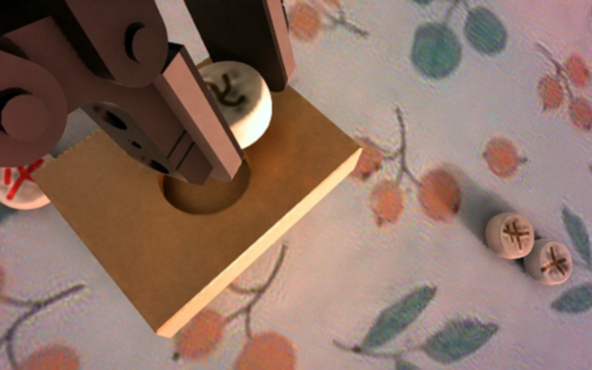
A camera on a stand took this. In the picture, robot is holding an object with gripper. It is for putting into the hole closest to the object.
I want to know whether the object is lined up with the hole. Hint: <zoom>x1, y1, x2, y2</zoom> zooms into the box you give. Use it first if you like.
<zoom>90, 60, 360, 330</zoom>
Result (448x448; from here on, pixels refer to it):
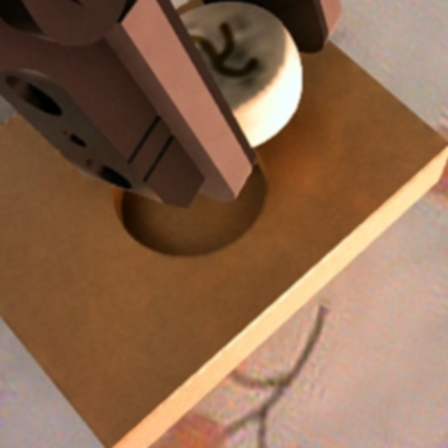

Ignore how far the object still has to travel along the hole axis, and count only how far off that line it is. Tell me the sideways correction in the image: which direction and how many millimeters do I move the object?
Left, 10.5 mm

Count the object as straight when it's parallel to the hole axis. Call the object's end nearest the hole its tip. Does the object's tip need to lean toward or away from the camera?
It needs to lean away from the camera.

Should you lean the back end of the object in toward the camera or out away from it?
toward

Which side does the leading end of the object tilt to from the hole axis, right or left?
Right

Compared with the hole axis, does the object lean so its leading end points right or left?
Right

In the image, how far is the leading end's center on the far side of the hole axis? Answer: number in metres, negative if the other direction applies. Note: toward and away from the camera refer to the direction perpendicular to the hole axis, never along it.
0.0060

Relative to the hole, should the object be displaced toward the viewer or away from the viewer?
Toward the viewer

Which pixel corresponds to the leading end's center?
[232, 97]

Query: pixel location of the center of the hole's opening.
[190, 185]

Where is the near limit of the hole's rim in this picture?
[206, 253]

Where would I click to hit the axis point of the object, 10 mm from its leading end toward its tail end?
[213, 55]

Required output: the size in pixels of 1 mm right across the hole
5.8

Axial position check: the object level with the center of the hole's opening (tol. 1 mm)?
No

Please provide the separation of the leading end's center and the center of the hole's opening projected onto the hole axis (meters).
0.0149

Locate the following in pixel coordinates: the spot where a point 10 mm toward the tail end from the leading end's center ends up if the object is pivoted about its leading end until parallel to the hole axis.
[226, 59]

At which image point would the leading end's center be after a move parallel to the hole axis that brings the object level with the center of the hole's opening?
[240, 143]
